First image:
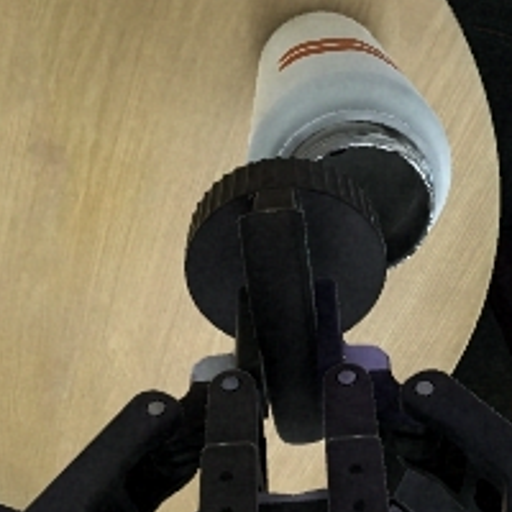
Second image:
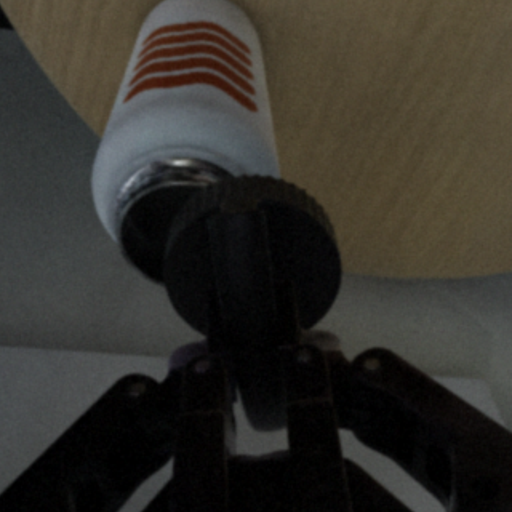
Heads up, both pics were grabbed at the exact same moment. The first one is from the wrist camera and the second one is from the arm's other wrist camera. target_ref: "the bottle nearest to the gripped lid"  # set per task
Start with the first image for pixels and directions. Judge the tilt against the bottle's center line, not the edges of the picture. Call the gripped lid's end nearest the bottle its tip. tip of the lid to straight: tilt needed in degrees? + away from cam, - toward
+6°
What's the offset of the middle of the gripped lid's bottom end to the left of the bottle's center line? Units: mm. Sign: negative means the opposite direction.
29
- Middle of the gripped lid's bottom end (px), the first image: [284, 241]
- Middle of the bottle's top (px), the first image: [360, 213]
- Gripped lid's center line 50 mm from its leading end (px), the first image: [289, 337]
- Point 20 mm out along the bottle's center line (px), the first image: [367, 238]
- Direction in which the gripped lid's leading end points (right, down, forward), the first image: [-0.06, -0.52, 0.86]
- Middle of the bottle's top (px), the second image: [183, 240]
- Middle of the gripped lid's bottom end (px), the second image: [252, 251]
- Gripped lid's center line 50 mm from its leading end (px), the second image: [255, 328]
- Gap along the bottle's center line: 15 mm
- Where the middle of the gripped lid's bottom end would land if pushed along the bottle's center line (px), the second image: [250, 230]
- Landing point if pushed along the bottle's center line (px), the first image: [284, 222]
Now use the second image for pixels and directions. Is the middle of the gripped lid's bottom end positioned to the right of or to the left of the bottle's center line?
Right
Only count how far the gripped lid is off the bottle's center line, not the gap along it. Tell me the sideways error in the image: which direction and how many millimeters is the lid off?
Right, 29 mm
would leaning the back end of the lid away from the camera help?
yes
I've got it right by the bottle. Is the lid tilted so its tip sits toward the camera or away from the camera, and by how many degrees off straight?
Tip away from the camera, 6°
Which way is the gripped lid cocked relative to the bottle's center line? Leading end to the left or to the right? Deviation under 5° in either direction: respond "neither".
neither
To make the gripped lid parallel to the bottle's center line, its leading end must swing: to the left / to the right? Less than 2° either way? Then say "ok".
ok
